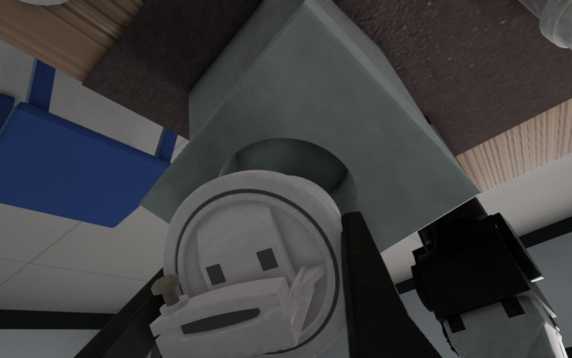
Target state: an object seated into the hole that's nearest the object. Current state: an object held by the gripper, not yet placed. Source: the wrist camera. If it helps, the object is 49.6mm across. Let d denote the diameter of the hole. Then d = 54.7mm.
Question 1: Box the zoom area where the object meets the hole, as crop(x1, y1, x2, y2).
crop(160, 38, 480, 358)
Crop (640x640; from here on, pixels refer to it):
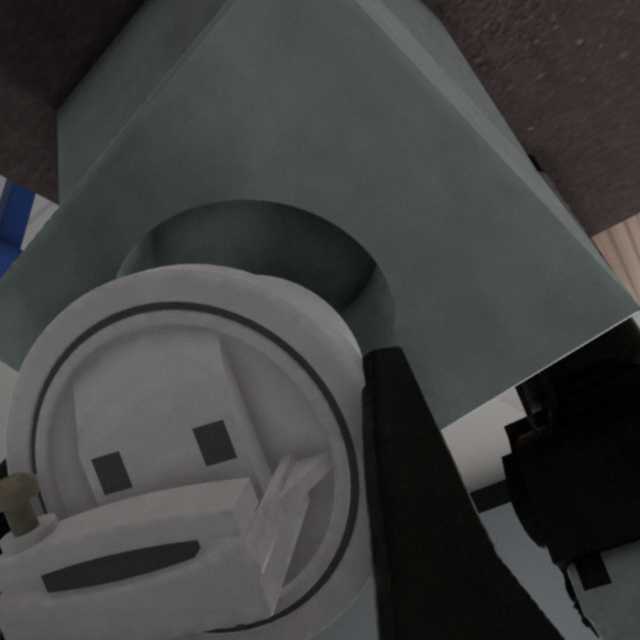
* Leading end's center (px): (257, 382)
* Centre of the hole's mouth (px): (251, 330)
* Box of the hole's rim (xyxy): [112, 199, 395, 432]
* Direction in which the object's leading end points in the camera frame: [0.24, -0.13, 0.96]
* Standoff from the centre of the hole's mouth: 11 mm
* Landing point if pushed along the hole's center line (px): (261, 345)

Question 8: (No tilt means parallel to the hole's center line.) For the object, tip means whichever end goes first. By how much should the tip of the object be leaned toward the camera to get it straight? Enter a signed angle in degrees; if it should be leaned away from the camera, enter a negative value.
23°

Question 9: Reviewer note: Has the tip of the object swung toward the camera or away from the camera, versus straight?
The tip has swung 23° away from the camera.

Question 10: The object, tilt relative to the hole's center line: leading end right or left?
Right

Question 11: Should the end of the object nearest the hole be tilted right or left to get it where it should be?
left

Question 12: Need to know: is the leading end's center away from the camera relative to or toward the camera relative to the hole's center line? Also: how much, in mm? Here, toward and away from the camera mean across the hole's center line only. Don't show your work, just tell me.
Away, 3 mm

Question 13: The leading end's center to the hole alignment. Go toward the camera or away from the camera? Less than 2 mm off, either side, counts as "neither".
Toward
